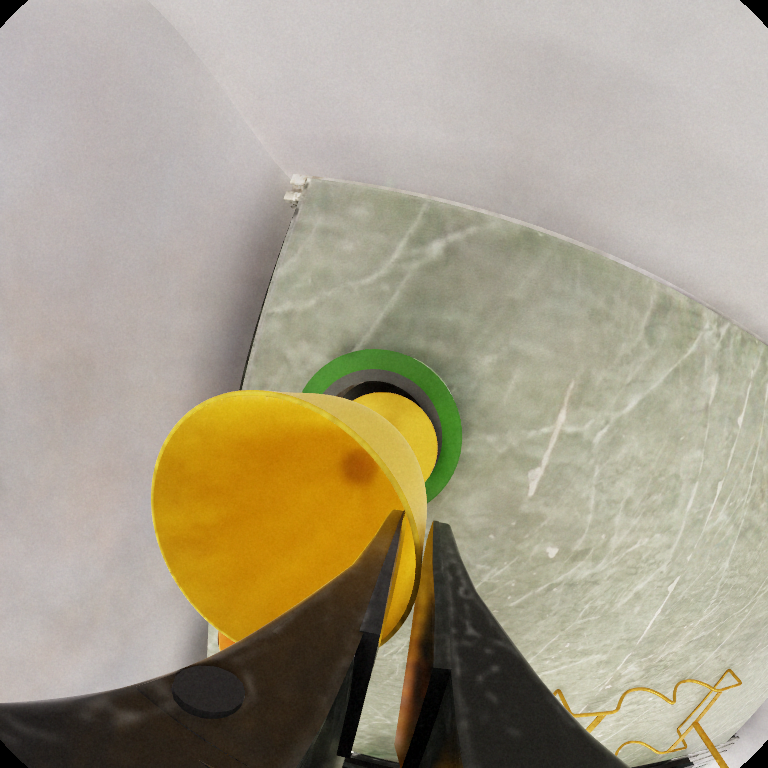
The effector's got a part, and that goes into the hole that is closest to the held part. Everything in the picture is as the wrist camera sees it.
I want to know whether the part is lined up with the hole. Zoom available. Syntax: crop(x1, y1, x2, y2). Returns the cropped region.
crop(150, 290, 510, 650)
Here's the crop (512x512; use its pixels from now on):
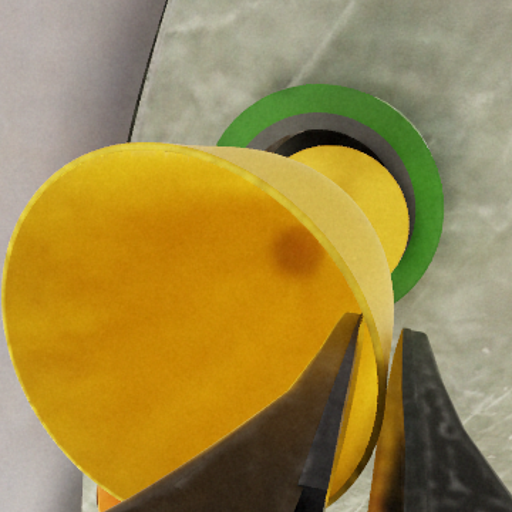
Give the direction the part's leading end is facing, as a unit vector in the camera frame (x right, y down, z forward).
[0.19, 0.00, 0.98]
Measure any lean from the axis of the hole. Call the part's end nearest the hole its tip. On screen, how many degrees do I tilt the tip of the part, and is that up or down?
3°, up
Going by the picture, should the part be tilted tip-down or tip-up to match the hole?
tip-up
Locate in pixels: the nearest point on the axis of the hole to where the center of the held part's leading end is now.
(316,210)
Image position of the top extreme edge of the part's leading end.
(331,145)
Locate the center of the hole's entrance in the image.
(317,209)
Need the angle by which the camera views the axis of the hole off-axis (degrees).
15°
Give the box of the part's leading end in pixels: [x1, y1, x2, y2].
[257, 145, 408, 297]
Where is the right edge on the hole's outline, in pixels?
(398,211)
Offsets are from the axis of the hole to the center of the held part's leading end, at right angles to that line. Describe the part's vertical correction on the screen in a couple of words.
Move it up
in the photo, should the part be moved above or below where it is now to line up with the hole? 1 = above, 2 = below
1
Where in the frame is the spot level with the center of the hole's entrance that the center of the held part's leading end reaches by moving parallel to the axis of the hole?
(331,222)
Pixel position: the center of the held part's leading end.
(330,223)
